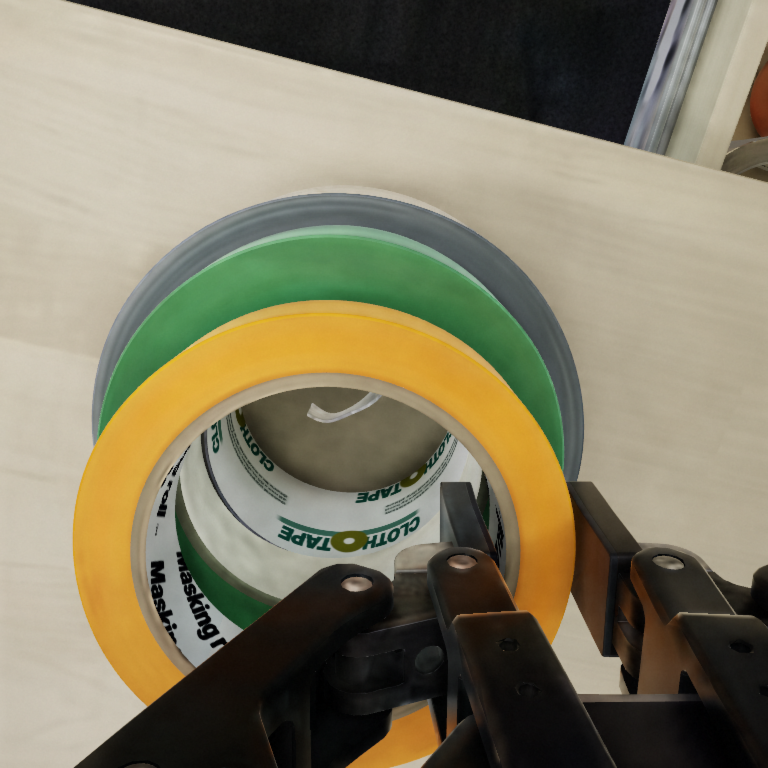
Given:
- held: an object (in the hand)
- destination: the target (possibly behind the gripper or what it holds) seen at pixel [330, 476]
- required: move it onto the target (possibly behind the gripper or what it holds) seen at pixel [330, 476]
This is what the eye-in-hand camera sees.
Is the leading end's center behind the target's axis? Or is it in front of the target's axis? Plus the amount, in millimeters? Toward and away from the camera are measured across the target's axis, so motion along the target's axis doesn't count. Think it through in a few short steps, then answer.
Leading end at [332, 518], target at [330, 476]
Gap along the axis ≈ 6.0 mm
Pushed straight on, it lands at [334, 506]
Its miss has a component of 29.2 px away from the viewer
Scale that way ≈ 3.65 px/mm
Offset = 29.2 / 3.65 = 8.0 mm
Answer: behind, 8.0 mm
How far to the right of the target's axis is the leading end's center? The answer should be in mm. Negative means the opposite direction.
2.1
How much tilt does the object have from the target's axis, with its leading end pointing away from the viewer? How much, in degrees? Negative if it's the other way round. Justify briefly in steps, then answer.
Leading end at [332, 518]
20 mm back along its center line: [326, 556]
If it were straight, that would be at [325, 562]
The difference has a component of 5.4 px toward the viewer
At about 4.09 px/mm, that's 5.4 / 4.09 = 1.3 mm
Its back end leans asin(1.3 / 20) = 4° that way, so its leading end points away from the viewer
Answer: 4
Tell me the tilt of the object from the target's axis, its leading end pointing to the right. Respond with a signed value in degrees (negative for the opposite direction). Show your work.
Leading end at [332, 518]
20 mm back along its center line: [326, 556]
If it were straight, that would be at [325, 562]
The difference has a component of 0.0 px to the right
At about 4.64 px/mm, that's 0.0 / 4.64 = 0.0 mm
Its back end leans asin(0.0 / 20) = 0° that way
Answer: 0
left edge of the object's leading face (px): [112, 484]
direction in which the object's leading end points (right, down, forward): [-0.01, -0.23, 0.97]
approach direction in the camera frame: [0.00, -0.30, 0.95]
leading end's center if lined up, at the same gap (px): [328, 487]
